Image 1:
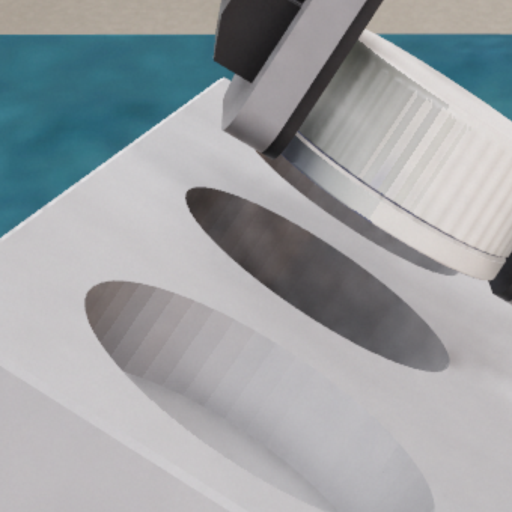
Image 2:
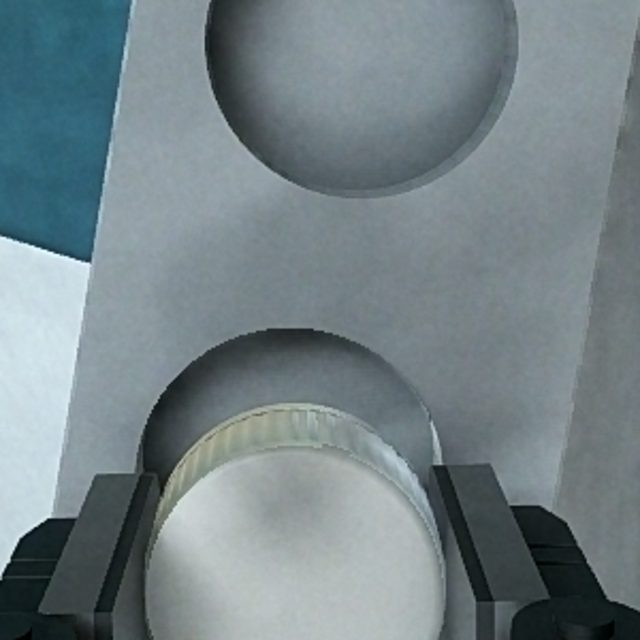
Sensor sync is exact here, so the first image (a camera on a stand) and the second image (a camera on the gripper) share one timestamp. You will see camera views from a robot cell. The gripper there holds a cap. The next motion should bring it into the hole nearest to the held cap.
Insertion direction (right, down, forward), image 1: [-0.57, 0.81, 0.11]
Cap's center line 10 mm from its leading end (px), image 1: (426, 136)
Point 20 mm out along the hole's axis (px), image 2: (291, 539)
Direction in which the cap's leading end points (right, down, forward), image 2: [-0.01, -0.02, 1.00]
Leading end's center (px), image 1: (380, 205)
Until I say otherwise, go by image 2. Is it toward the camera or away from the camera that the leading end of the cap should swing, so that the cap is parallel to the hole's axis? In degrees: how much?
Toward, 2.2°
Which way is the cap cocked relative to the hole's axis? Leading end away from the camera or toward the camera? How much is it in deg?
Away, 2.2°
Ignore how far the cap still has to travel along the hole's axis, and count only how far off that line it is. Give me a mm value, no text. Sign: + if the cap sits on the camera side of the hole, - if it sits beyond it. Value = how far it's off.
-3.3
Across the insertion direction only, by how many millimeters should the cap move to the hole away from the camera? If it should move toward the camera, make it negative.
-3.3 mm
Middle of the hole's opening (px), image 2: (289, 480)
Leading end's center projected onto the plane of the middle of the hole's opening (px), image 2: (293, 505)
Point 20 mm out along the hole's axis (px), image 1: (411, 145)
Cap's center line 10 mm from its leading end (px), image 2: (294, 573)
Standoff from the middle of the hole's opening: 12.3 mm
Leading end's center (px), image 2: (294, 542)
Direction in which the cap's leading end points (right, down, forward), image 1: [-0.56, 0.83, 0.08]
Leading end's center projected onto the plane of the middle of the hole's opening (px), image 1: (324, 287)
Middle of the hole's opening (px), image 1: (320, 277)
